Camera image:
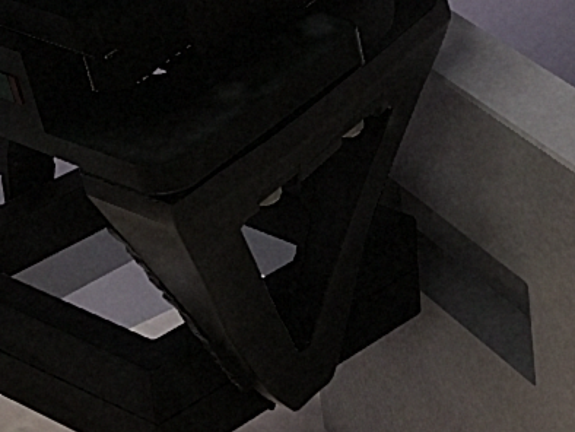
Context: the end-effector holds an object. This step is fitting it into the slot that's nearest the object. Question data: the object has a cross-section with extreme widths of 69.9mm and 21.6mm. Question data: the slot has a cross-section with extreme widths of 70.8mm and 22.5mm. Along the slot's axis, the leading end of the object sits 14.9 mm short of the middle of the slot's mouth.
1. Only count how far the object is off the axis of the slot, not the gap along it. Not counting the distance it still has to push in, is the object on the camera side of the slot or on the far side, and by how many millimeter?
On the far side, 28.0 mm.

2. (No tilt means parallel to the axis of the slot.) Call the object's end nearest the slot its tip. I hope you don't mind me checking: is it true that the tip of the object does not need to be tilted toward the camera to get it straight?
No

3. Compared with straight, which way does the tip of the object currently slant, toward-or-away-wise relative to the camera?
Away from the camera

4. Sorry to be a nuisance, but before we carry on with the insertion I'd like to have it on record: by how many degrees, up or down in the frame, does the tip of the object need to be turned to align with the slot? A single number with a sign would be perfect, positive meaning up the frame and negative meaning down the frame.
-8°

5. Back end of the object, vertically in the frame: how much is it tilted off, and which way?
8°, down

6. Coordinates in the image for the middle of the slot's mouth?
(434, 257)

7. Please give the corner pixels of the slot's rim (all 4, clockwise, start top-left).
(342, 140), (527, 283), (536, 387), (354, 235)

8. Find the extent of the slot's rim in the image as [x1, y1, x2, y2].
[342, 140, 536, 387]

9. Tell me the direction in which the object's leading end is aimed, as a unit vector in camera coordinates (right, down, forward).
[0.64, -0.39, 0.67]

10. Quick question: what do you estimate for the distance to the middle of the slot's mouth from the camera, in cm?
43.5 cm

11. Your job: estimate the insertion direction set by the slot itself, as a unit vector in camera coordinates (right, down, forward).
[0.86, -0.32, 0.41]

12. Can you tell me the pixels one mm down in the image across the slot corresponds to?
5.2

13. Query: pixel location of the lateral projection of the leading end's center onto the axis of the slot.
(367, 282)

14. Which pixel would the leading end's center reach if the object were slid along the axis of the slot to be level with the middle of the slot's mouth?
(354, 192)

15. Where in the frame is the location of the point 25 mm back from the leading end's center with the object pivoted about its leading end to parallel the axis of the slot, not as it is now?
(177, 255)

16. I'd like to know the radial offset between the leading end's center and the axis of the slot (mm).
33.2
